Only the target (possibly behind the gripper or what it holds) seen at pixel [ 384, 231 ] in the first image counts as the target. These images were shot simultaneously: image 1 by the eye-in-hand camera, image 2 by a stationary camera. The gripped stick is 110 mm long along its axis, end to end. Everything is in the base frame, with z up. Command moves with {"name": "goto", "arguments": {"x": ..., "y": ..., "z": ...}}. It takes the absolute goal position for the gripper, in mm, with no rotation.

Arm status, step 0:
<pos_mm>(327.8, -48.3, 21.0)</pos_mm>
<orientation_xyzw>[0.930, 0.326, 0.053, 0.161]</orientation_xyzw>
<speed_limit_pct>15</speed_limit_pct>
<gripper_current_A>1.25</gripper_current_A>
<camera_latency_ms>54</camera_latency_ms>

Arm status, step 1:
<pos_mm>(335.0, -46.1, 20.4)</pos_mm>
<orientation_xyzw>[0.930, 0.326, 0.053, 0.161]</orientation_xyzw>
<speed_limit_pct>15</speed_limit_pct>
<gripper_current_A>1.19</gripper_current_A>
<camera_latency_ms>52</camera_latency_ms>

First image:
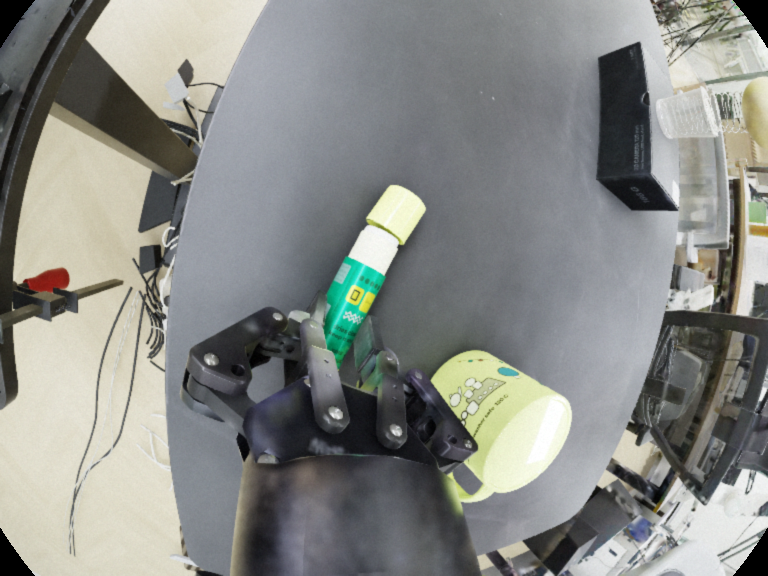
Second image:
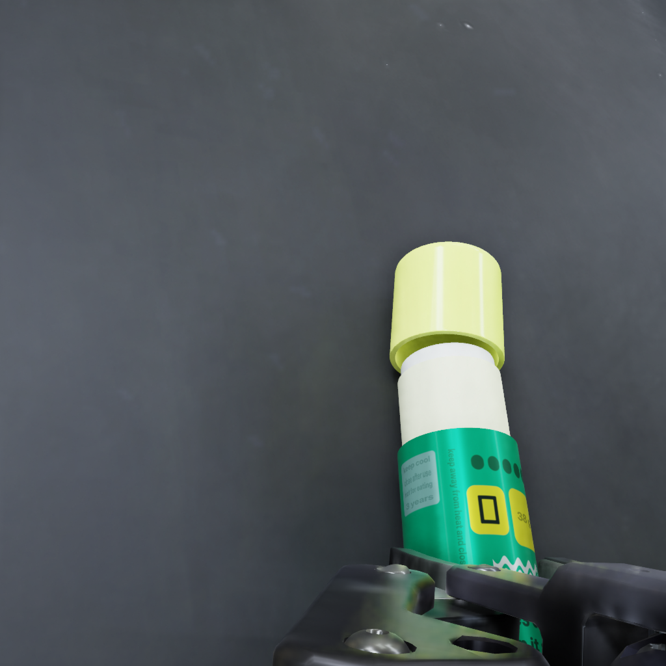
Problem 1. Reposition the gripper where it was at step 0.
{"name": "goto", "arguments": {"x": 327.8, "y": -48.3, "z": 21.0}}
